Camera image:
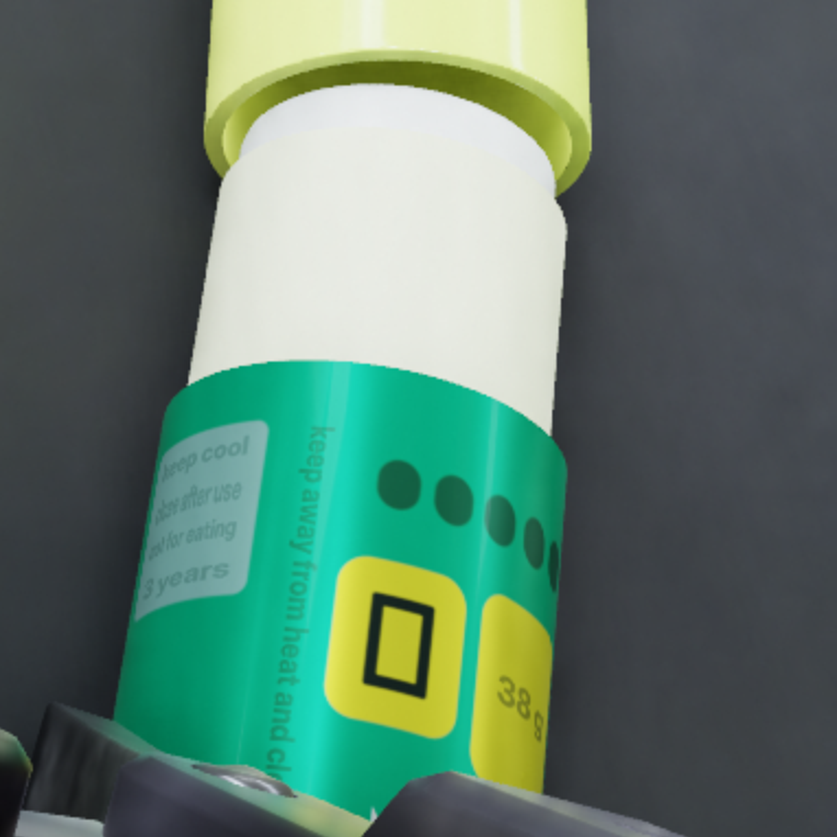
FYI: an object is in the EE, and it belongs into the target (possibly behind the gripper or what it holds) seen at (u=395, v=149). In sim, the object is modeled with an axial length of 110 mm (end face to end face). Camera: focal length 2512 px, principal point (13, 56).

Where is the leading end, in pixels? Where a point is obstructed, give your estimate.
(396, 165)

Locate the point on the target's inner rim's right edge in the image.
(572, 152)

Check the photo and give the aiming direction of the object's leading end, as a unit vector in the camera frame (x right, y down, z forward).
[0.18, -0.83, 0.53]

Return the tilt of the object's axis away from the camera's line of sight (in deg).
59

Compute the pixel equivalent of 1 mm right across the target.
12.6

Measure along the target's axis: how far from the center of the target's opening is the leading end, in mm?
2.0 mm

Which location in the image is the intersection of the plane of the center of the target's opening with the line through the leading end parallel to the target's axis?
(397, 143)

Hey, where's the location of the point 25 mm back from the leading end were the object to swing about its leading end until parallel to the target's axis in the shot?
(393, 460)

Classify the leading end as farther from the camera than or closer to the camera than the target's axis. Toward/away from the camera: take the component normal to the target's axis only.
Closer

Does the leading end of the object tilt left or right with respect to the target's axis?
Right

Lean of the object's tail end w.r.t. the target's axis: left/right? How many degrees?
5° left

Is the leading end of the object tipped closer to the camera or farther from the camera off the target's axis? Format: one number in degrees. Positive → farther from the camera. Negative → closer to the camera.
2
